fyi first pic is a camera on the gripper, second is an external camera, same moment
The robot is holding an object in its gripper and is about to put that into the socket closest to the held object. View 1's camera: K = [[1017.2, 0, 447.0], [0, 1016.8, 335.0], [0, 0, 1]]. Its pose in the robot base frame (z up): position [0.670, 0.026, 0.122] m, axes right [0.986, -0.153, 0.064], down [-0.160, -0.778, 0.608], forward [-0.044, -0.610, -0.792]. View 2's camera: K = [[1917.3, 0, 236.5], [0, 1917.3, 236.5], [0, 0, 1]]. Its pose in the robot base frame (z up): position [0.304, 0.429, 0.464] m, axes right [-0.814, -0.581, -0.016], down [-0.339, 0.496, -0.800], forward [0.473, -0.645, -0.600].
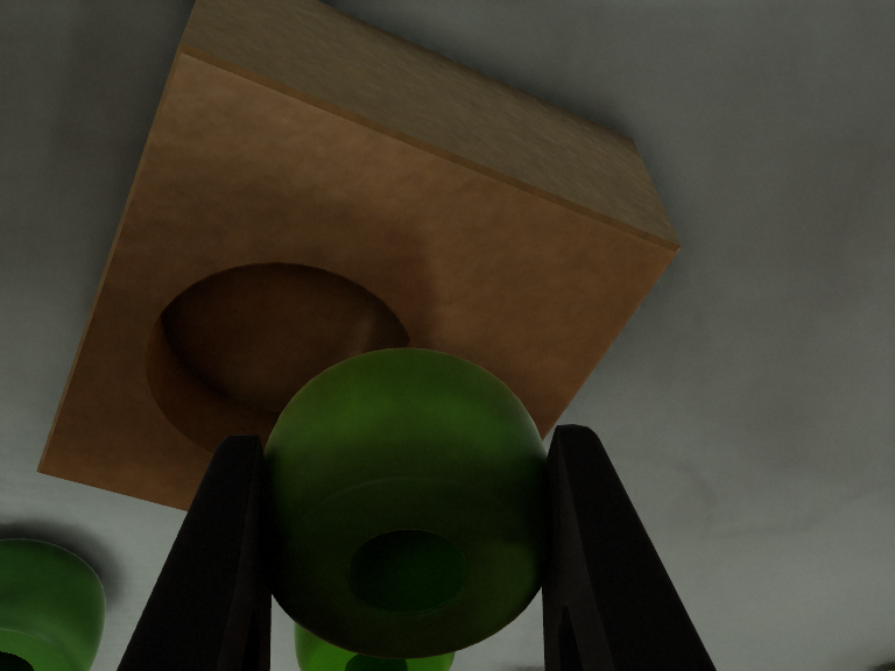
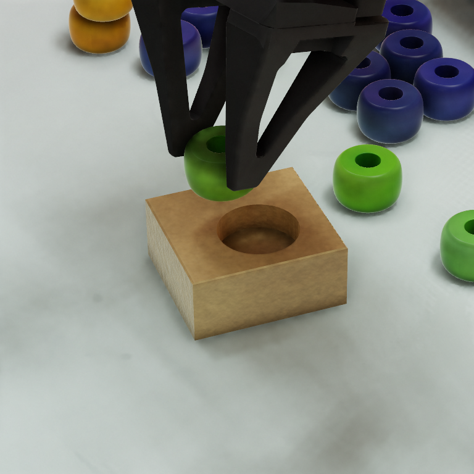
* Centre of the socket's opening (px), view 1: (282, 374)
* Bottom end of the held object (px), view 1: (404, 442)
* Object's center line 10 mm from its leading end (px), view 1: (405, 508)
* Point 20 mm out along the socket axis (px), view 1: (270, 497)
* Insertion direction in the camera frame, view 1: [-0.06, -0.61, 0.79]
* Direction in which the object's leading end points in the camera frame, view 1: [-0.05, -0.55, 0.84]
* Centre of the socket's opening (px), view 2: (258, 228)
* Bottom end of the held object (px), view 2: (223, 182)
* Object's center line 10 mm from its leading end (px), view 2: (221, 161)
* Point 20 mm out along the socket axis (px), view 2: (257, 186)
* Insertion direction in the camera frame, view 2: [0.02, 0.80, 0.60]
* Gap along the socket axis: 17.0 mm
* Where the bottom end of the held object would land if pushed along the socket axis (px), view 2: (224, 218)
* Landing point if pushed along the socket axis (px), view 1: (400, 342)

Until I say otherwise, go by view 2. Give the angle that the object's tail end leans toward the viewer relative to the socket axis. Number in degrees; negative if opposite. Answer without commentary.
4

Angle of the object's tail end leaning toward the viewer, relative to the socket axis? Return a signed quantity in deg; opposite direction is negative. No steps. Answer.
4

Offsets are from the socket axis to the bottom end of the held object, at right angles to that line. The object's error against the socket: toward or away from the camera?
Away

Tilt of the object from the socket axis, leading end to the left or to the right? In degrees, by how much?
2° right

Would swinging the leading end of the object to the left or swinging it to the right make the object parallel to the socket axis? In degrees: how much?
2° left

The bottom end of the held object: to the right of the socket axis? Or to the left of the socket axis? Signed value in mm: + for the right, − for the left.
-12.9

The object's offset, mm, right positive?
-12.9 mm
